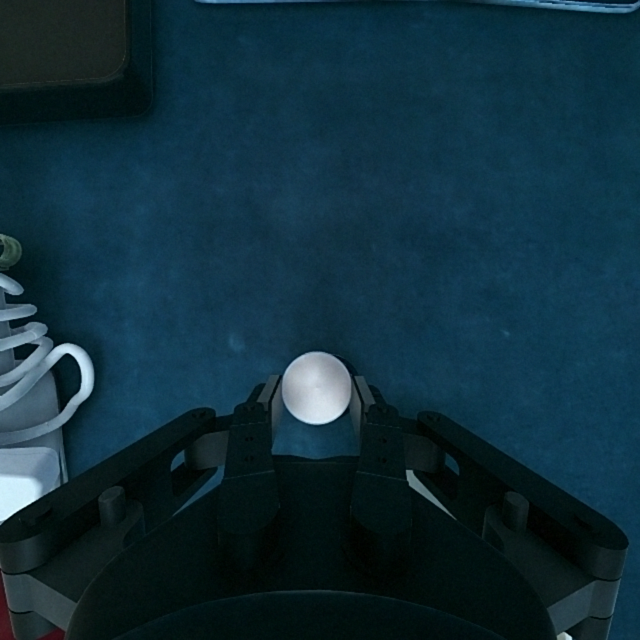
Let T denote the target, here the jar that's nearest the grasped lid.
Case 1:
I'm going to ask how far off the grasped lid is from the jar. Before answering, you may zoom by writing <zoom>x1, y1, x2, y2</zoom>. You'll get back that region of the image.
<zoom>200, 300, 370, 470</zoom>
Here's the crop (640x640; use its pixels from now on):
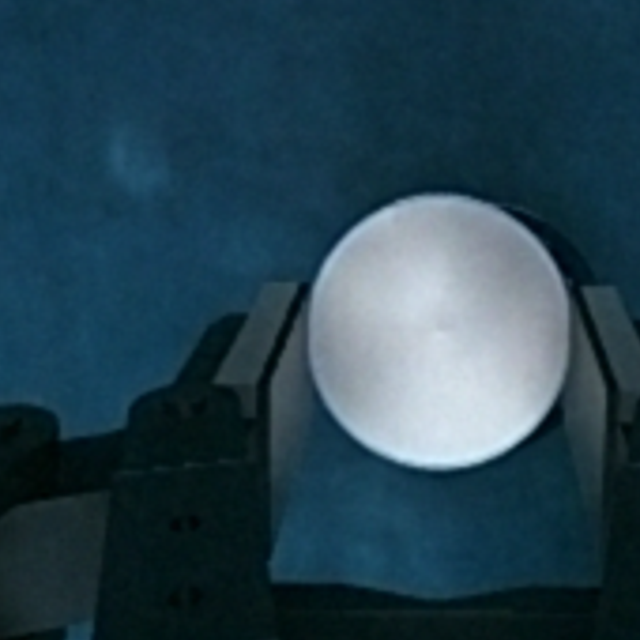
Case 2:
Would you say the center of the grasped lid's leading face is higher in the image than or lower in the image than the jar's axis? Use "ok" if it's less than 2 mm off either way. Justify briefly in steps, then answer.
Leading end at (440, 319), jar at (490, 337)
Gap along the axis ≈ 3.4 mm
Pushed straight on, it lands at (440, 316)
Its miss has a component of 21.9 px up in the image
Scale that way ≈ 6.22 px/mm
Offset = 21.9 / 6.22 = 3.5 mm
So: higher
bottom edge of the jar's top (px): (490, 452)
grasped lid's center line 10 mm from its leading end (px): (439, 329)
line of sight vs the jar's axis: 10°
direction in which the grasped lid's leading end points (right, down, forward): [-0.01, 0.09, 1.00]
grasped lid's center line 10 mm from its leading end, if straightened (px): (439, 329)
